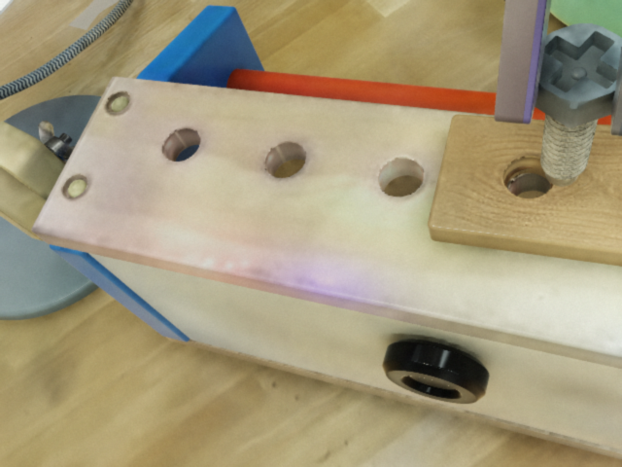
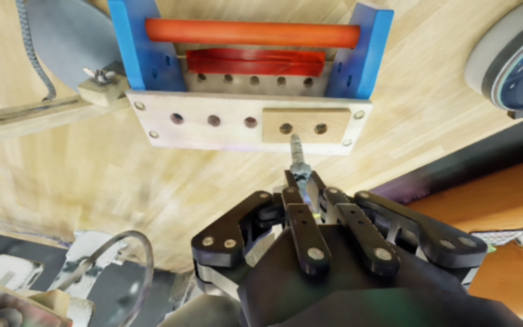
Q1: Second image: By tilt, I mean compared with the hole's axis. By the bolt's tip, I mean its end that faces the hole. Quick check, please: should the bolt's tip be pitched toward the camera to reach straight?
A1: No

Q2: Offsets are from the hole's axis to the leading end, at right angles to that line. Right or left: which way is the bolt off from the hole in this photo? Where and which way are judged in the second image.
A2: It's off to the right.

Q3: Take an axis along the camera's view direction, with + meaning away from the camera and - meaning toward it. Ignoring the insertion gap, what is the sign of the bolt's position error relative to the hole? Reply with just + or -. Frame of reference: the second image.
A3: +

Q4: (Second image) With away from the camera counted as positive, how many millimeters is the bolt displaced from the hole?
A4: 4.6 mm

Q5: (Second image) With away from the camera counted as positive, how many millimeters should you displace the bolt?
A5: -4.6 mm
